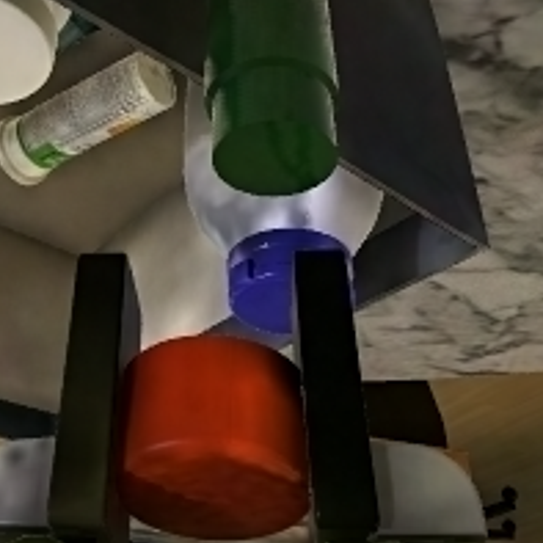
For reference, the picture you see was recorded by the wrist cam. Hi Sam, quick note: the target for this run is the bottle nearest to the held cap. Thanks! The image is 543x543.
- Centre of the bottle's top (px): [274, 160]
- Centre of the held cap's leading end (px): [213, 388]
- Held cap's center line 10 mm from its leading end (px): [212, 458]
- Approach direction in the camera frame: [0.07, -0.74, 0.67]
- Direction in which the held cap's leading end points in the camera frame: [0.08, -0.64, 0.77]
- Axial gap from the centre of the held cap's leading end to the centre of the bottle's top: 46.8 mm
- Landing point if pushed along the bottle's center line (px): [216, 128]

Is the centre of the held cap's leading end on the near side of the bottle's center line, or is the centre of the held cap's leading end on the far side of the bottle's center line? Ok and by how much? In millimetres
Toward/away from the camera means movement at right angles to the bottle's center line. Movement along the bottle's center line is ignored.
9.3 mm to the near side

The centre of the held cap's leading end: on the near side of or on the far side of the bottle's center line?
Near side

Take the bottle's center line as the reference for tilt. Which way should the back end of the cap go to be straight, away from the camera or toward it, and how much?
Away from the camera, 8 degrees.
